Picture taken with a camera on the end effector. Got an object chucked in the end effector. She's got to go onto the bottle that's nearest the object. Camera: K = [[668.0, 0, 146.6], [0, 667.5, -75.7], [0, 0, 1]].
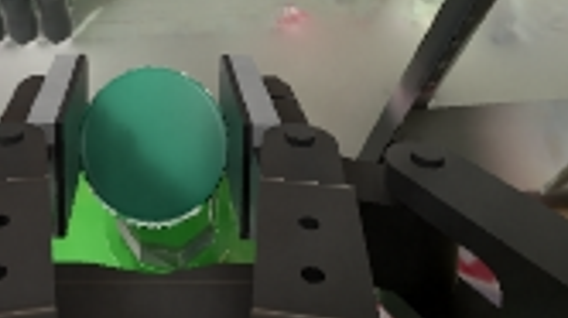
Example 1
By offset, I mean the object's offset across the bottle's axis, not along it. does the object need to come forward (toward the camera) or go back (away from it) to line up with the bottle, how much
forward, 2 mm

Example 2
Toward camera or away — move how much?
2 mm toward the camera.

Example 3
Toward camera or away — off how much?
2 mm away from the camera.

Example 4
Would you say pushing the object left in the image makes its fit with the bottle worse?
Yes

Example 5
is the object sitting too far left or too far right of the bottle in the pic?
too far left

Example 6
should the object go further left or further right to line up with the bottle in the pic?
further right

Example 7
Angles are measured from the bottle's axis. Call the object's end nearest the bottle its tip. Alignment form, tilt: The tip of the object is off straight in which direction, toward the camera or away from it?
The tip is off straight by 17° away from the camera.

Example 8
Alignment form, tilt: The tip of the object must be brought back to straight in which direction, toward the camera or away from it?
The tip must be brought back 17° toward the camera.
